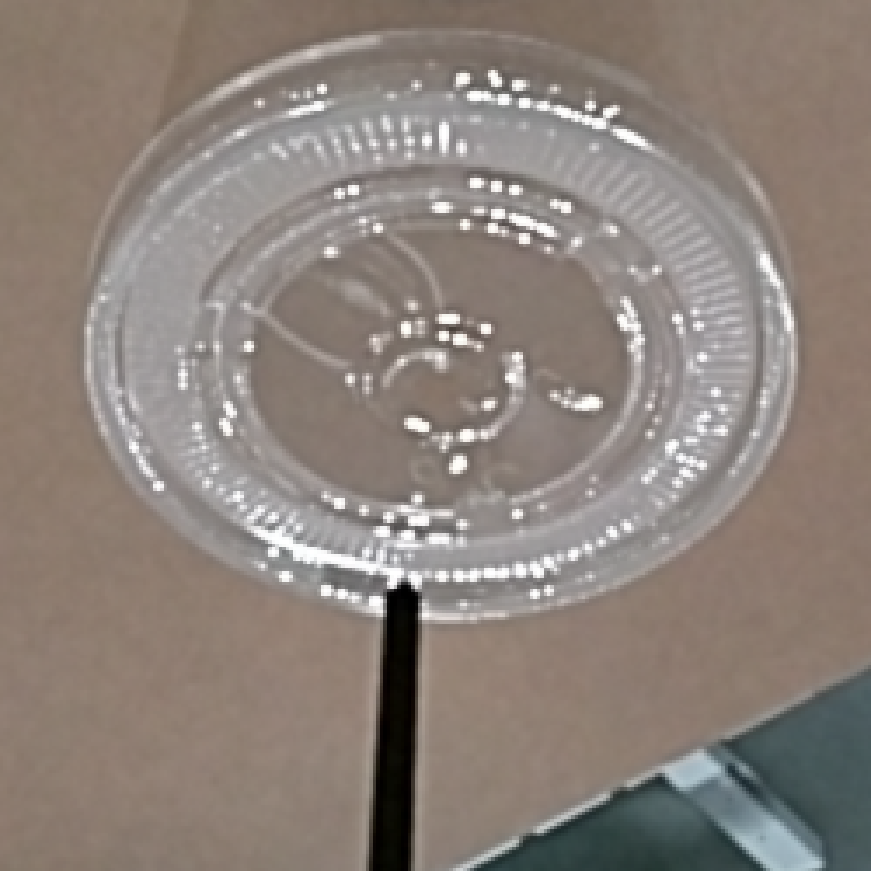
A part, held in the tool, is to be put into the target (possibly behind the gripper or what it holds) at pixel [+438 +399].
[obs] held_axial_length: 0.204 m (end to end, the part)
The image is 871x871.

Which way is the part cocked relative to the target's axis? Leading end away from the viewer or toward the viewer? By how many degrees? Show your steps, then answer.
If it were straight, the part would be seen about 51° from end-on
It's seen about 29° from end-on
Its rear end leans 51 - 29 = 22° toward the viewer, so its leading end points away from the viewer
Final answer: away, 22°
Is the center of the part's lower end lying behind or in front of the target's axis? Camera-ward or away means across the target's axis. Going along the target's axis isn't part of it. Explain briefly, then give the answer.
Leading end at (402, 600), target at (438, 399)
Gap along the axis ≈ 13.3 mm
Pushed straight in, it lands at (404, 532)
Its miss has a component of 134.0 px away from the viewer
Scale that way ≈ 4.73 px/mm
Offset = 134.0 / 4.73 = 28.3 mm
Final answer: behind
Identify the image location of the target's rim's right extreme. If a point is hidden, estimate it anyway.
(759, 408)
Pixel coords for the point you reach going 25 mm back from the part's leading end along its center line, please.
(398, 688)
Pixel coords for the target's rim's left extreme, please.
(116, 390)
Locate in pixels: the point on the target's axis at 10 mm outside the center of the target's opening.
(437, 451)
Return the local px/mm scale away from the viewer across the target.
5.2
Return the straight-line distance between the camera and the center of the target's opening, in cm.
28.1 cm
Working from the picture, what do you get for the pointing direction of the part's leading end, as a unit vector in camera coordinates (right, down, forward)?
[0.02, -0.63, 0.78]
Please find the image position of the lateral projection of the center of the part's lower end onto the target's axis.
(436, 469)
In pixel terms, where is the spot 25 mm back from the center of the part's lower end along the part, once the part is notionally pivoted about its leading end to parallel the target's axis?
(398, 735)
